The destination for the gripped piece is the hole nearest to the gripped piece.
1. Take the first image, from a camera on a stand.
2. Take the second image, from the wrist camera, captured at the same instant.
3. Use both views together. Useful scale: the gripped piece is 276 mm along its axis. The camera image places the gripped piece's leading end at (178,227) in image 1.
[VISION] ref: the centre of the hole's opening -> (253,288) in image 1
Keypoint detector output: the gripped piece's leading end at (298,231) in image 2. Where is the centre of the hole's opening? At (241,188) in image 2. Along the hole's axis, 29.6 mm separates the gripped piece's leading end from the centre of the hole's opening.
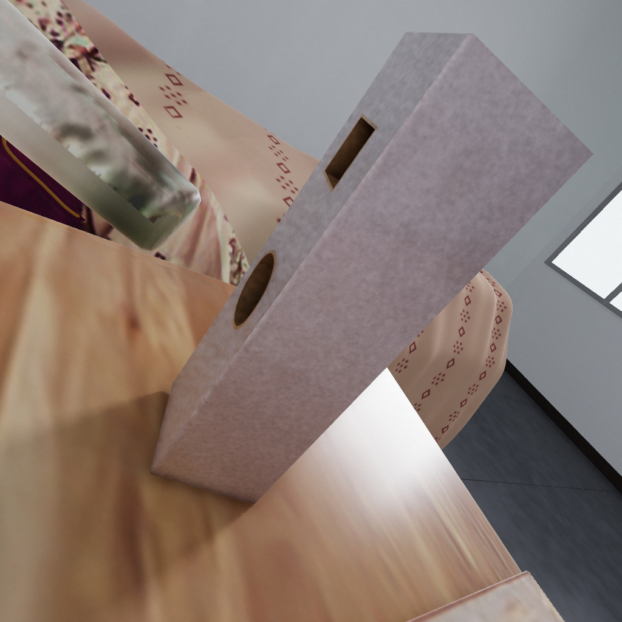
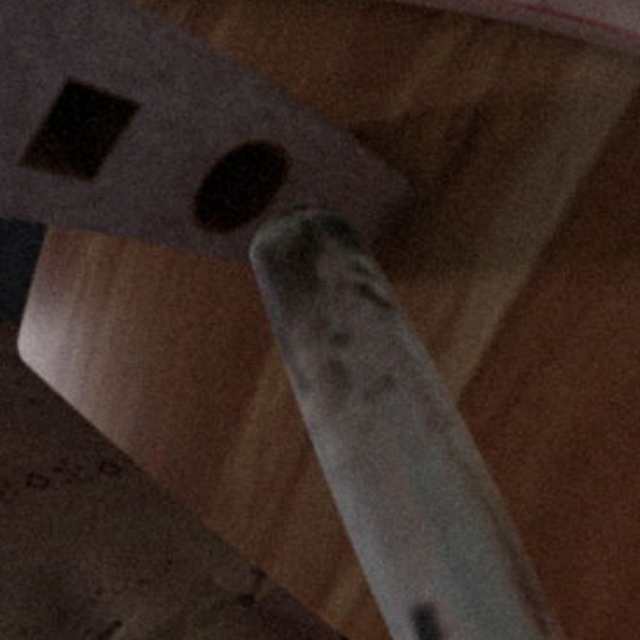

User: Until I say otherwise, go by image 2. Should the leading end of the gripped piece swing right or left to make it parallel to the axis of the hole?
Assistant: Left

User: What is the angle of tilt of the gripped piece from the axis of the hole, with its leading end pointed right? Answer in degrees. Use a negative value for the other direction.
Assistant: 15

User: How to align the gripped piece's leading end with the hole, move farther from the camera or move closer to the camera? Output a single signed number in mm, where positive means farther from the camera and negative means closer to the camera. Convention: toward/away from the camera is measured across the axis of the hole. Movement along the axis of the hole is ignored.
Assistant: 9.9

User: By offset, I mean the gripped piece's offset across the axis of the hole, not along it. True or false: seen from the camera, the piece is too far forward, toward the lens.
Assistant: True

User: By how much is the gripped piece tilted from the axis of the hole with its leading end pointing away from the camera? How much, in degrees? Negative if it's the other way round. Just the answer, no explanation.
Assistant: 7

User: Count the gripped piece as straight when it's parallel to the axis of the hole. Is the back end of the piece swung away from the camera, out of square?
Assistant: No
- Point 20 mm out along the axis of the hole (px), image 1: (197,260)
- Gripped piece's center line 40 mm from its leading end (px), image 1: (59,118)
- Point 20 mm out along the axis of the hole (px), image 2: (285,231)
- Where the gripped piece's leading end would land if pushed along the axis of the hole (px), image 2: (229,164)
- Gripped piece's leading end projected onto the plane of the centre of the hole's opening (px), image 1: (267,274)

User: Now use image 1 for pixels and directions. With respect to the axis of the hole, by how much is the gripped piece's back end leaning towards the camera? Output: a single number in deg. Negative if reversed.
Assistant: -7
